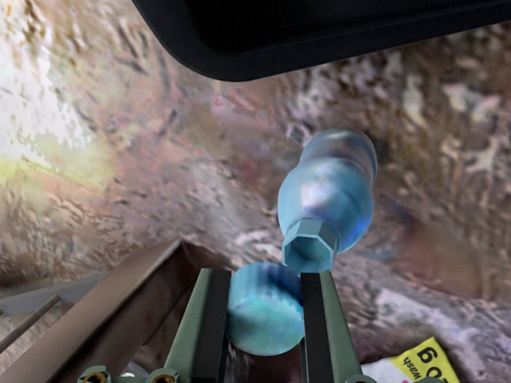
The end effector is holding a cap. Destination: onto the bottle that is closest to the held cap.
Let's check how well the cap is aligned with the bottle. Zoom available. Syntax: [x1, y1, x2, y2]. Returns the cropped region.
[230, 180, 390, 340]
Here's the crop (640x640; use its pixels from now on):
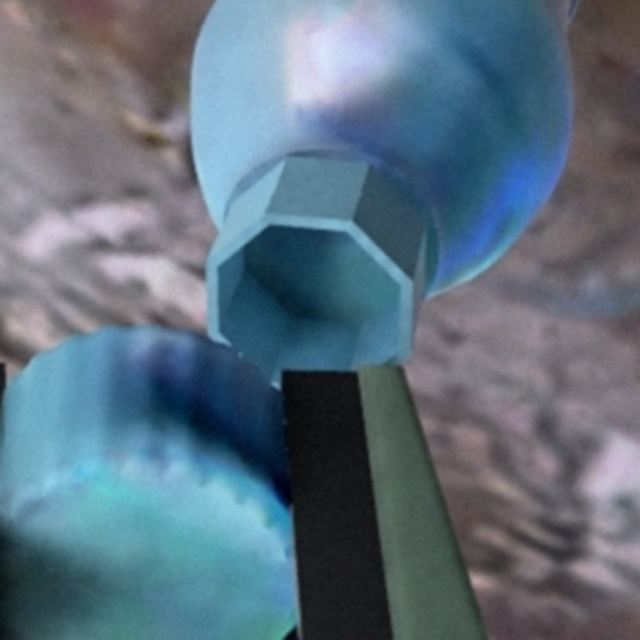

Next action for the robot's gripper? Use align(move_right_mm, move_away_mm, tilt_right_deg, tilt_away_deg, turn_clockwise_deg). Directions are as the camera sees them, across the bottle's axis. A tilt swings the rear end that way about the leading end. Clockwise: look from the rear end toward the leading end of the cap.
align(11.5, 0.7, -14, -3, 0)

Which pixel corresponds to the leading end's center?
[142, 446]

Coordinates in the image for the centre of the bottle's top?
[307, 309]

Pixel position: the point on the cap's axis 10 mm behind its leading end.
[140, 517]

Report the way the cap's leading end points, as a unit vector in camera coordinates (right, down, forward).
[0.04, -0.48, 0.88]

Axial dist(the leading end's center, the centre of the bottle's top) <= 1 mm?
no

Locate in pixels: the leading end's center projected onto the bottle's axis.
[247, 495]

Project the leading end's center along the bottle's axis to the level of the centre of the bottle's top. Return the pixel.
[219, 269]
